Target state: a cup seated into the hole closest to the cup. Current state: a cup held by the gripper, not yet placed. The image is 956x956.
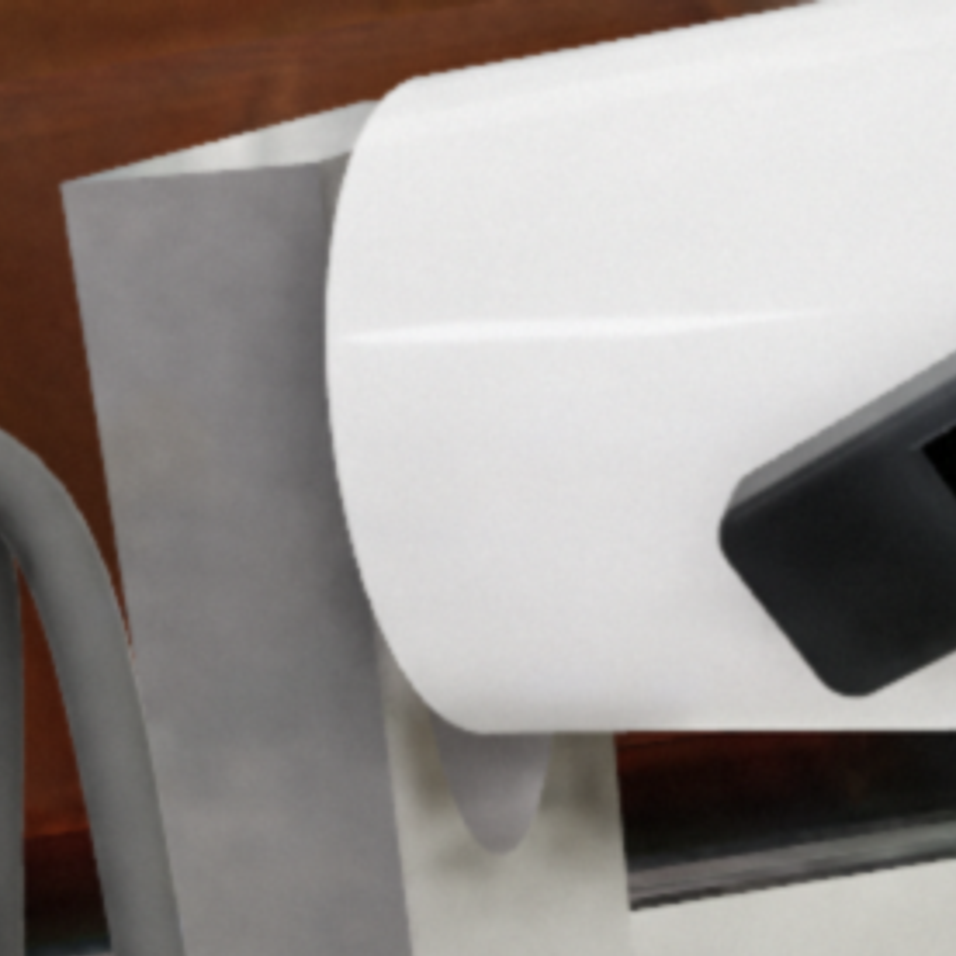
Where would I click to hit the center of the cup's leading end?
(456, 413)

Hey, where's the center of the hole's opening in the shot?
(491, 553)

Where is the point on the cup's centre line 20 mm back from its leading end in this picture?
(640, 396)

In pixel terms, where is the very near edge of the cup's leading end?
(324, 413)

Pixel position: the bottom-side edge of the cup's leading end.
(483, 733)

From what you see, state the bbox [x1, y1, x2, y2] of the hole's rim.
[408, 240, 559, 855]

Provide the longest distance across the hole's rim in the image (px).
616

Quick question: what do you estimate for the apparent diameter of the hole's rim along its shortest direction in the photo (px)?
149

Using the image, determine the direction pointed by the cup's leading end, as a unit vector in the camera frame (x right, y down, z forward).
[-0.94, 0.00, 0.34]

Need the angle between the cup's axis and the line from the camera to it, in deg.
68

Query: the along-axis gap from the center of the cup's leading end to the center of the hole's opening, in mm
6.3

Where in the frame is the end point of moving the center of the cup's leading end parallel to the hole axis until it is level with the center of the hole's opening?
(397, 417)

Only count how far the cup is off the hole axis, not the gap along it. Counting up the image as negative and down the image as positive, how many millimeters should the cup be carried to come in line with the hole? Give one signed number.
+15.1 mm

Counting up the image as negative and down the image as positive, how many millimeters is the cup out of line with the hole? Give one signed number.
-15.1 mm

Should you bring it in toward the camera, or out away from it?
Out away from it

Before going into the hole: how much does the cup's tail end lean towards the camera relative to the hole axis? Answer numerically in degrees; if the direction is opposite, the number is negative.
+7

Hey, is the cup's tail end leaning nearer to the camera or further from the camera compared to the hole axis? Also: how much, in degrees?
7° nearer

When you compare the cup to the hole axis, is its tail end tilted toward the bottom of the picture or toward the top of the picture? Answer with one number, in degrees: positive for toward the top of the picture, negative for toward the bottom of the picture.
+1
